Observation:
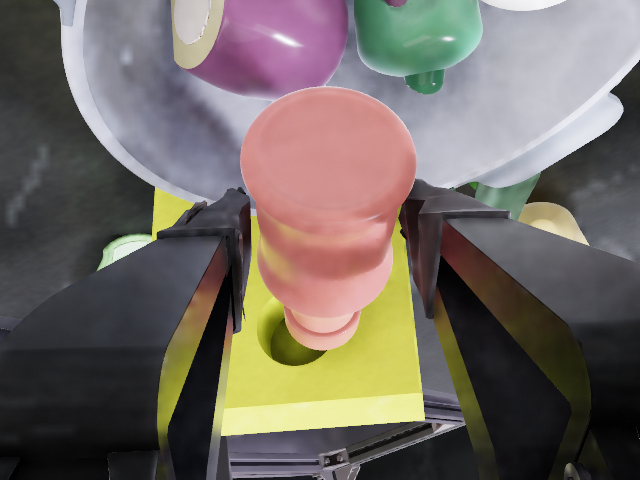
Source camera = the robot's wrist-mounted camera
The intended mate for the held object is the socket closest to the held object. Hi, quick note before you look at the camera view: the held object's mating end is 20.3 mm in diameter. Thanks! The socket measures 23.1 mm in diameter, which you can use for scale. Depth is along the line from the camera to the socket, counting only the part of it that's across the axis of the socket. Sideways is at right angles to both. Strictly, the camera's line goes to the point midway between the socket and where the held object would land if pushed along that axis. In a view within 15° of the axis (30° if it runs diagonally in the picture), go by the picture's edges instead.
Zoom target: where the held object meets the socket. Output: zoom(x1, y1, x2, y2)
zoom(150, 140, 420, 410)
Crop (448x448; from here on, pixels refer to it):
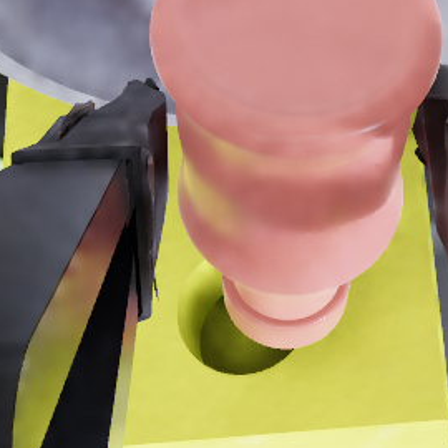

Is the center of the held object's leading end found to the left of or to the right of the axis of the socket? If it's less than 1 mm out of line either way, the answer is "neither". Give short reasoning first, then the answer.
Leading end at (285, 293), socket at (243, 308)
Gap along the axis ≈ 7.0 mm
Pushed straight in, it lands at (291, 306)
Its miss has a component of 44.1 px to the right
Scale that way ≈ 5.88 px/mm
Offset = 44.1 / 5.88 = 7.5 mm
Answer: right

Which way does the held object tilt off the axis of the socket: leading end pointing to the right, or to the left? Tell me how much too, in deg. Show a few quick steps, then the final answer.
Leading end at (285, 293)
50 mm back along its center line: (291, 135)
If it were straight, that would be at (225, 164)
The difference has a component of 72.6 px to the right
At about 7.93 px/mm, that's 72.6 / 7.93 = 9.2 mm
Its tail end leans asin(9.2 / 50) = 11° that way, so its leading end points to the left
Answer: left, 11 degrees

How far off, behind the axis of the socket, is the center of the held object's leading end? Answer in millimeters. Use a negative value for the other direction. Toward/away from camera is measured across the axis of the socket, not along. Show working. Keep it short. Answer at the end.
Leading end at (285, 293), socket at (243, 308)
Gap along the axis ≈ 7.0 mm
Pushed straight in, it lands at (291, 306)
Its miss has a component of 21.3 px toward the viewer
Scale that way ≈ 5.53 px/mm
Offset = 21.3 / 5.53 = 3.9 mm
Answer: -3.9

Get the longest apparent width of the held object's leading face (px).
123 px

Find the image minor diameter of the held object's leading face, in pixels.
113 px

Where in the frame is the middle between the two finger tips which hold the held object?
(286, 89)

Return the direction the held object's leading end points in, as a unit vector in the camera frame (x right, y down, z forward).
[-0.01, 0.50, 0.87]

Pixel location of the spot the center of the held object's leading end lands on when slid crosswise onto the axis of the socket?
(235, 295)
